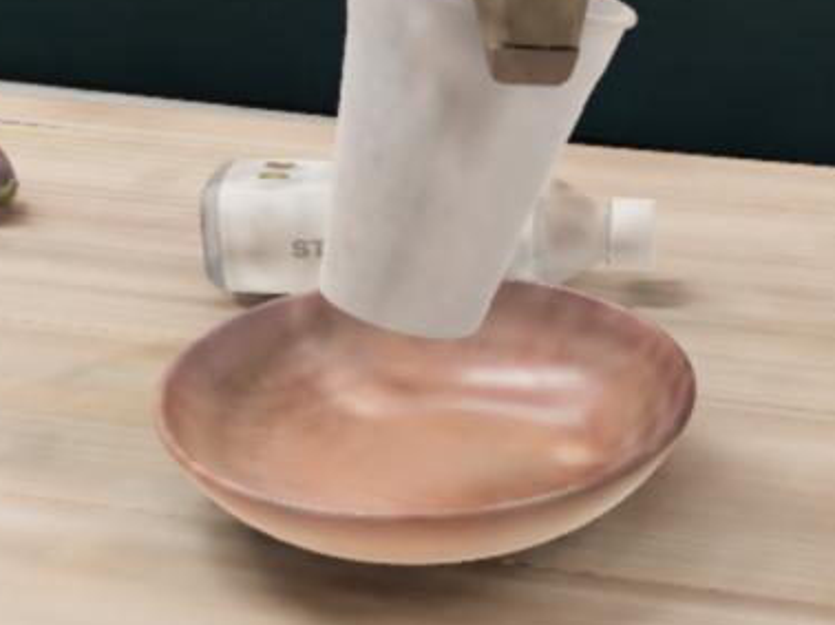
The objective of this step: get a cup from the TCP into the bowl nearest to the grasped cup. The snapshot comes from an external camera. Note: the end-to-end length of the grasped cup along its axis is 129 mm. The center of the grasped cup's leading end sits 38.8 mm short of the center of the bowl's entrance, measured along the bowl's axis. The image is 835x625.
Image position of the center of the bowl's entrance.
(427, 378)

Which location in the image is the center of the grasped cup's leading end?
(399, 306)

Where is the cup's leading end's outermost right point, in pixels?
(478, 325)

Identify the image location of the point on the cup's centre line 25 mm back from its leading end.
(416, 243)

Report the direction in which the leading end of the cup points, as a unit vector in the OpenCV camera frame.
[-0.29, 0.91, 0.29]

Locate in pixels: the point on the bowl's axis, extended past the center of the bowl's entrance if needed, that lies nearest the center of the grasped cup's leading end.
(423, 287)

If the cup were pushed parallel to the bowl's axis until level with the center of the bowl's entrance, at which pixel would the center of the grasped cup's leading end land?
(404, 399)

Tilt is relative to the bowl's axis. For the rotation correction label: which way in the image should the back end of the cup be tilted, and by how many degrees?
Left, 17°

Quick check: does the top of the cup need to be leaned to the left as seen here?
Yes.

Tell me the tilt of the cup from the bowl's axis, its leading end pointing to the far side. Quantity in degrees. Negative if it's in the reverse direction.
-6

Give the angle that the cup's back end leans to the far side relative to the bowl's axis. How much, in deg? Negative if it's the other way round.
6

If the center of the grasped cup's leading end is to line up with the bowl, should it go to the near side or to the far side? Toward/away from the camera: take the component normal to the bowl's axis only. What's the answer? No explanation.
Far side

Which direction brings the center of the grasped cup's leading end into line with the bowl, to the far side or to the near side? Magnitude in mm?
Far side, 16.2 mm
